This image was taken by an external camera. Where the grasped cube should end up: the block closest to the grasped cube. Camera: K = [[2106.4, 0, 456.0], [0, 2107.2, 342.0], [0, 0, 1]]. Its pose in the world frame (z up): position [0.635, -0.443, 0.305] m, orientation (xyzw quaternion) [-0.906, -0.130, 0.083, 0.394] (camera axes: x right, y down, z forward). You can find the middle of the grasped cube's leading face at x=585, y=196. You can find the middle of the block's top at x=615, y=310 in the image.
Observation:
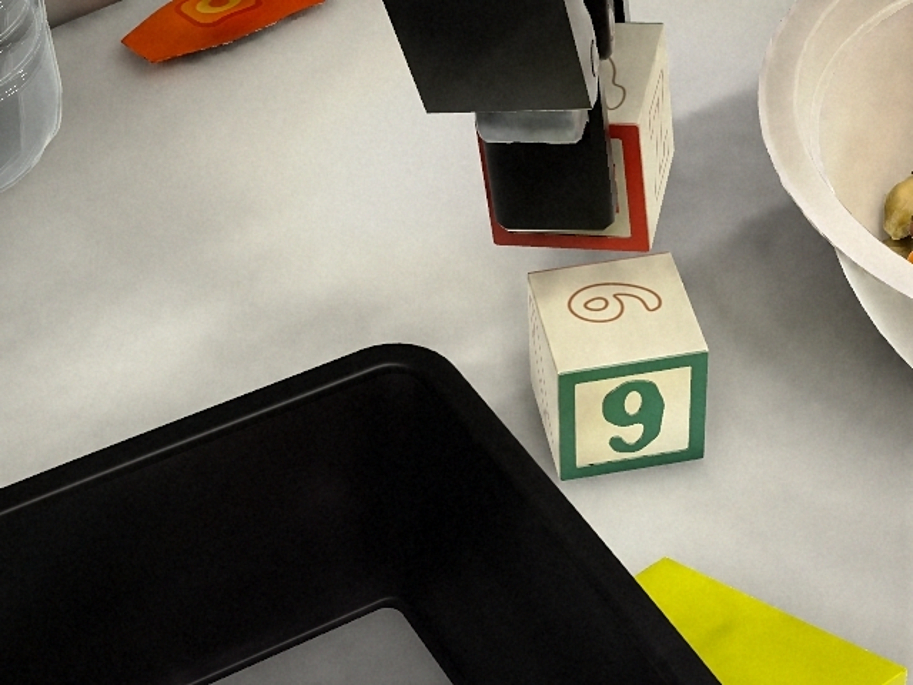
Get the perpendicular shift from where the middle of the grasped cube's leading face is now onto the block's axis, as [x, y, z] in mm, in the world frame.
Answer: [6.7, -3.1, 0.0]
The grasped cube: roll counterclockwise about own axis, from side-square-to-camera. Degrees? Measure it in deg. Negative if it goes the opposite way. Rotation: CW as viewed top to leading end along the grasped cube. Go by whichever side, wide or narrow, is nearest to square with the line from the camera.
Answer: -14
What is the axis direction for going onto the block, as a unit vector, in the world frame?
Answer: [0.00, 0.00, -1.00]
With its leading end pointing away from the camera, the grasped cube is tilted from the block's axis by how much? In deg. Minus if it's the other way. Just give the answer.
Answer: 1
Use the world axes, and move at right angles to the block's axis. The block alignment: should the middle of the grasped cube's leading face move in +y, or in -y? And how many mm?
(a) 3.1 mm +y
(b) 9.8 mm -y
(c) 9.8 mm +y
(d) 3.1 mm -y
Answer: d
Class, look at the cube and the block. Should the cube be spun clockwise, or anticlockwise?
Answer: anticlockwise
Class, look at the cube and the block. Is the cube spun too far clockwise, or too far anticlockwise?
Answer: clockwise
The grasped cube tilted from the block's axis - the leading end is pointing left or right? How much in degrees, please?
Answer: Right, 5°
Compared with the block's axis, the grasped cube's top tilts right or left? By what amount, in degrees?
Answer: Left, 5°
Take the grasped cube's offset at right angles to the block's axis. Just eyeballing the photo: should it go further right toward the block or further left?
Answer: It should go further right.
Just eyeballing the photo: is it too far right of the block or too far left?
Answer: It's too far left.
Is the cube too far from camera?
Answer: Yes
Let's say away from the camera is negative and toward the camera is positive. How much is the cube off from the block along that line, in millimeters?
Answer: -4.7 mm
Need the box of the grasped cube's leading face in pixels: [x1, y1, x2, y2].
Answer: [493, 143, 675, 253]
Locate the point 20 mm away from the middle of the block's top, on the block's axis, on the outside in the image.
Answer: x=615, y=231
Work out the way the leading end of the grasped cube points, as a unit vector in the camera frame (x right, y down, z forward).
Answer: [0.13, 0.72, 0.68]
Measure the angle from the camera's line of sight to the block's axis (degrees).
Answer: 48°
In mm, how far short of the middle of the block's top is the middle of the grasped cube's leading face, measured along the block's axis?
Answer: 24.7 mm
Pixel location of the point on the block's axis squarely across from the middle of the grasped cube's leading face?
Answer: x=615, y=211
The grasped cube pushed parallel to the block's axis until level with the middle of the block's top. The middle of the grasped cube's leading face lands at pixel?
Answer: x=586, y=294
